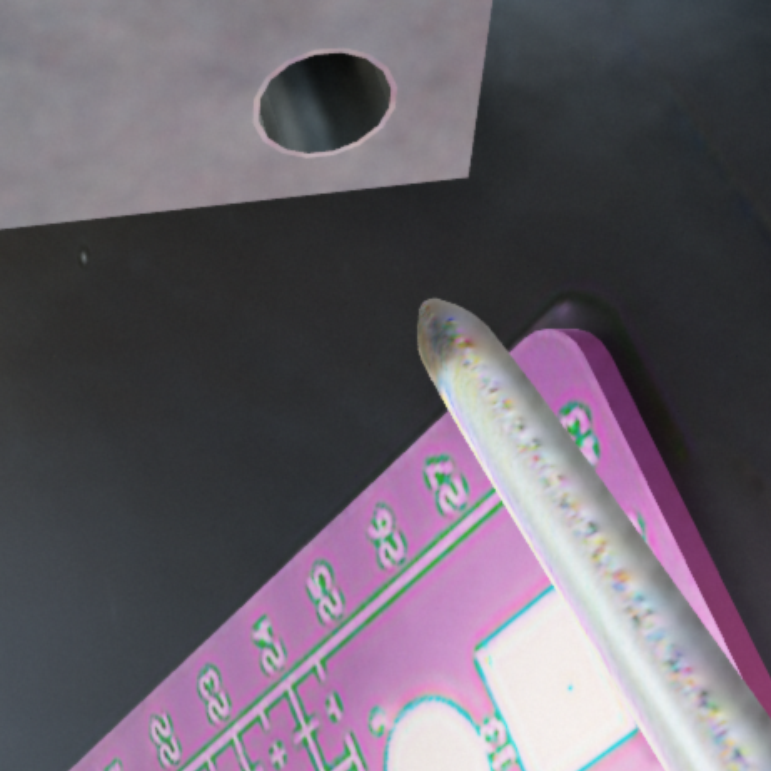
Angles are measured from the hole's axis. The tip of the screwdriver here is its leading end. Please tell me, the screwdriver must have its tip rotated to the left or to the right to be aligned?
To the right.
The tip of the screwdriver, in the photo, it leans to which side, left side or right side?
left
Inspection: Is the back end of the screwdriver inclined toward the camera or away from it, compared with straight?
The back end is inclined 17° toward the camera.
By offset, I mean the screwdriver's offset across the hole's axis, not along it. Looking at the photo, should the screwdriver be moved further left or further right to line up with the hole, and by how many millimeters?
Further left, 1.6 mm
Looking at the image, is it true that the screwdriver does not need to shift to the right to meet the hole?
Yes
